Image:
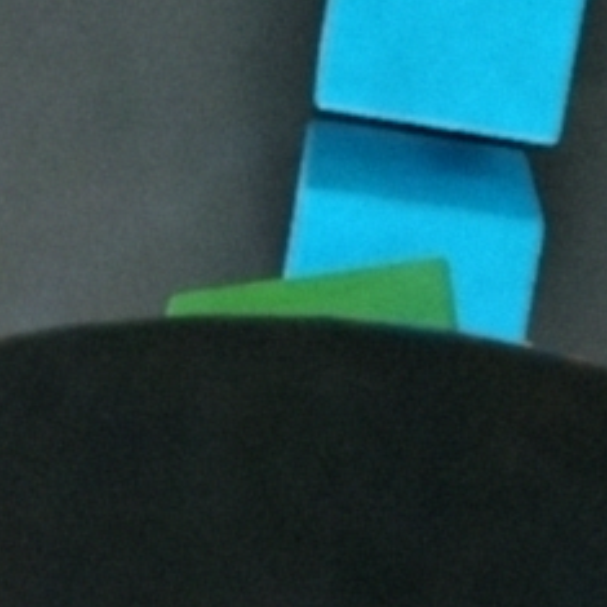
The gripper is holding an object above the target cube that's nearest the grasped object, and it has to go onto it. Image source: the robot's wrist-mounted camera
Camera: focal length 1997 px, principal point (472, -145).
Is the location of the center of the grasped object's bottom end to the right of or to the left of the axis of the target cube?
Left

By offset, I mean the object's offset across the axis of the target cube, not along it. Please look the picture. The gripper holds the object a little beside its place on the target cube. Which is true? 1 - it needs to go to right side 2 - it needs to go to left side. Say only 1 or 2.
1

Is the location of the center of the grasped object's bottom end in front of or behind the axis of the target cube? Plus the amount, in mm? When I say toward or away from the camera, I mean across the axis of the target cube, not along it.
In front, 3 mm

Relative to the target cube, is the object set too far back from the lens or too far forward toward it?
Too far forward toward the lens, 3 mm.

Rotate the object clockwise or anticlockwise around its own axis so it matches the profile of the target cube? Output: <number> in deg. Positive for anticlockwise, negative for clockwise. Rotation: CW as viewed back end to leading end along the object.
-17

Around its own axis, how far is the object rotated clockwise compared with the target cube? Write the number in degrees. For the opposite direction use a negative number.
-17
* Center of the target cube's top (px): (405, 319)
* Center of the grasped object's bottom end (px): (329, 404)
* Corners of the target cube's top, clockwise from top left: (302, 183), (547, 220), (504, 450), (264, 417)
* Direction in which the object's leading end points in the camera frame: [-0.05, -0.13, 0.99]

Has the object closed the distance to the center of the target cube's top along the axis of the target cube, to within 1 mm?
No
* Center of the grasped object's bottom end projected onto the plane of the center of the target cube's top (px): (334, 299)
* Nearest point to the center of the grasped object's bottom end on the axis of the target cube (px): (410, 426)
